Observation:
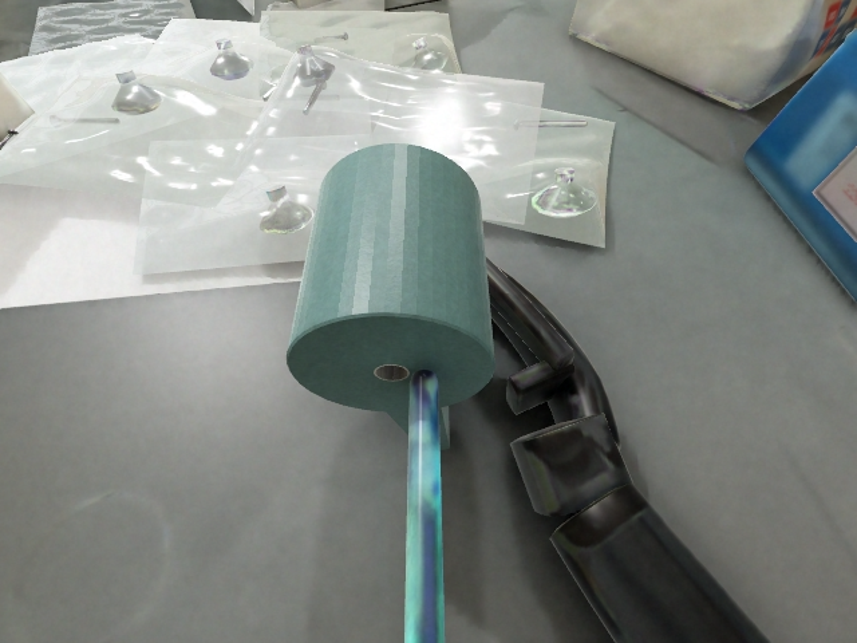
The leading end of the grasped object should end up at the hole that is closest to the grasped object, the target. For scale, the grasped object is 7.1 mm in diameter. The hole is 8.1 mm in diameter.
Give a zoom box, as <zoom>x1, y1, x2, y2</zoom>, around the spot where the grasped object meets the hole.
<zoom>310, 320, 500, 510</zoom>
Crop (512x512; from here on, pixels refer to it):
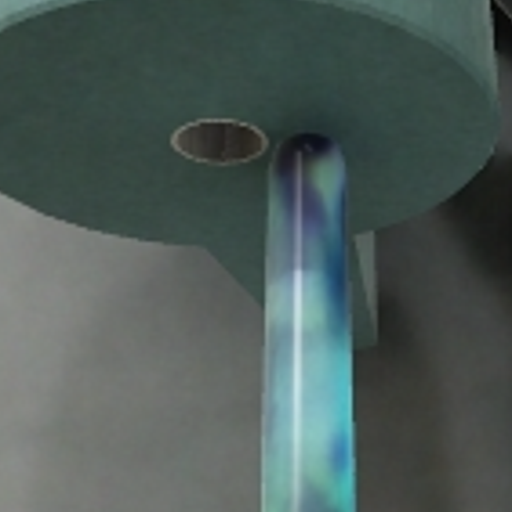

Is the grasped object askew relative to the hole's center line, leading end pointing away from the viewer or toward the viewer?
Away

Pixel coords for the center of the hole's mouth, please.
[220, 142]

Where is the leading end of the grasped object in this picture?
[307, 148]

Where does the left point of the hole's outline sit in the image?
[175, 141]

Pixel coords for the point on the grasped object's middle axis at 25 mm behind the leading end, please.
[307, 409]

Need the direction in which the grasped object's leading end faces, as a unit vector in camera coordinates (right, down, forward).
[-0.01, -0.78, 0.63]

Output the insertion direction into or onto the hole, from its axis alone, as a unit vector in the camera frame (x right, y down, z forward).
[0.00, -0.83, 0.55]

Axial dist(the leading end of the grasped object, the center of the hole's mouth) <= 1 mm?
Yes

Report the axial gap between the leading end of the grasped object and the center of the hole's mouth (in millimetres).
1 mm

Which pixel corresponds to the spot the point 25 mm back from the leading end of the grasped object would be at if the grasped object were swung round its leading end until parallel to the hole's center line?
[304, 418]

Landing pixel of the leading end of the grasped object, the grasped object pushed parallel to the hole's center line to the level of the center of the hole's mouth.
[307, 142]

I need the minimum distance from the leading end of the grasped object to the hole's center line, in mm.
8 mm
